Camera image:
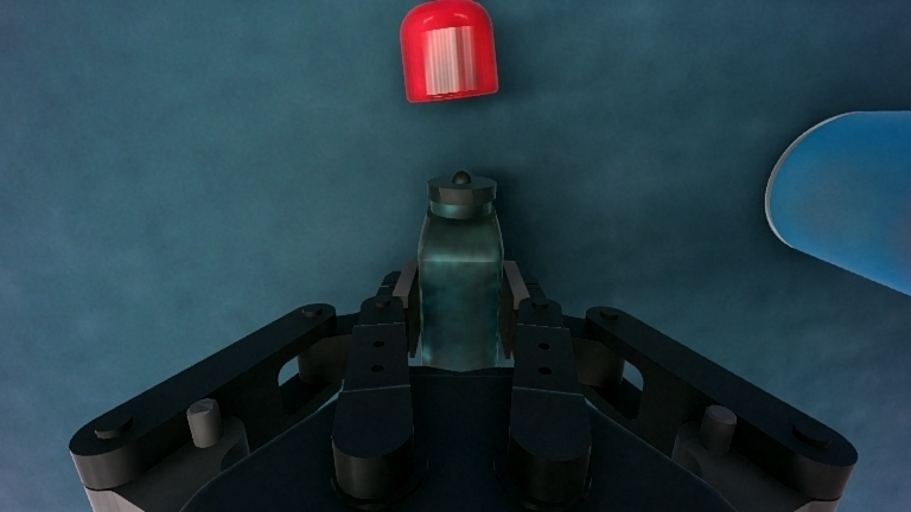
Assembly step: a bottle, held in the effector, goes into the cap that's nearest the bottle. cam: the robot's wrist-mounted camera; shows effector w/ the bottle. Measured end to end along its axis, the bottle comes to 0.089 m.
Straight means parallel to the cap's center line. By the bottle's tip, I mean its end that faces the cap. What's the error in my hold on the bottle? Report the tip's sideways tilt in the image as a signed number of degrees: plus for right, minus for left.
7°
